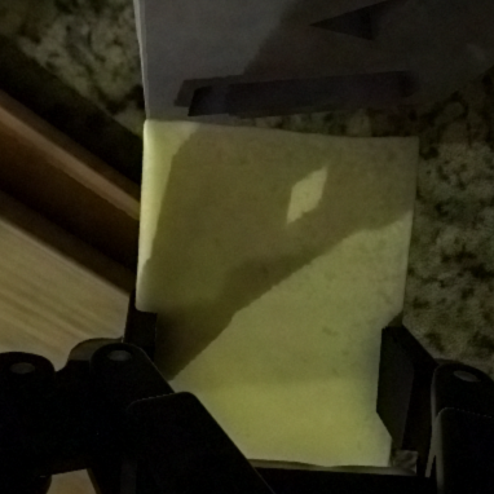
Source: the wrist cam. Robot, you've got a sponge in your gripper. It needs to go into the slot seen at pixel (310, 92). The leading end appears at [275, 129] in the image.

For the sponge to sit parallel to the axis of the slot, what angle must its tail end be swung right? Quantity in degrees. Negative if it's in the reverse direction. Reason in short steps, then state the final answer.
Leading end at [275, 129]
50 mm back along its center line: [262, 312]
If it were straight, that would be at [301, 318]
The difference has a component of 40.8 px left
At about 3.83 px/mm, that's 40.8 / 3.83 = 10.7 mm
Its tail end leans asin(10.7 / 50) = 12° that way, so its leading end points right
Final answer: 12
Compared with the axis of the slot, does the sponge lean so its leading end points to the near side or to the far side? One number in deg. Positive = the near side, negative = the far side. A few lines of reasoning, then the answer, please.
If it were straight, the sponge would be seen about 75° from end-on
It's seen about 86° from end-on
Its tail end leans 86 - 75 = 11° to the far side, so its leading end points to the near side
Final answer: 11
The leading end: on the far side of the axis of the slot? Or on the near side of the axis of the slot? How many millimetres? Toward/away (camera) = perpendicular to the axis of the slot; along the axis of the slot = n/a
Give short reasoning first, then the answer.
Leading end at [275, 129], slot at [310, 92]
Gap along the axis ≈ 14.5 mm
Pushed straight in, it lands at [268, 78]
Its miss has a component of 21.4 px to the near side
Scale that way ≈ 1.17 px/mm
Offset = 21.4 / 1.17 = 18.3 mm
Final answer: Near side, 18.3 mm
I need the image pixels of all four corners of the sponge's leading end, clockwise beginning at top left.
[144, 116], [422, 135], [387, 140], [148, 124]
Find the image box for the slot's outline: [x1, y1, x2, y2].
[188, 65, 448, 116]
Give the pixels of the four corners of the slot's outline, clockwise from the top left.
[193, 87], [448, 65], [408, 97], [188, 116]
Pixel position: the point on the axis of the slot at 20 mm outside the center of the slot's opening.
[319, 157]
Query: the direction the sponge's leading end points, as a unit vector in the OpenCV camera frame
[0.06, -1.00, -0.05]
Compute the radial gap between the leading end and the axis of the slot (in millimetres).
21.3 mm
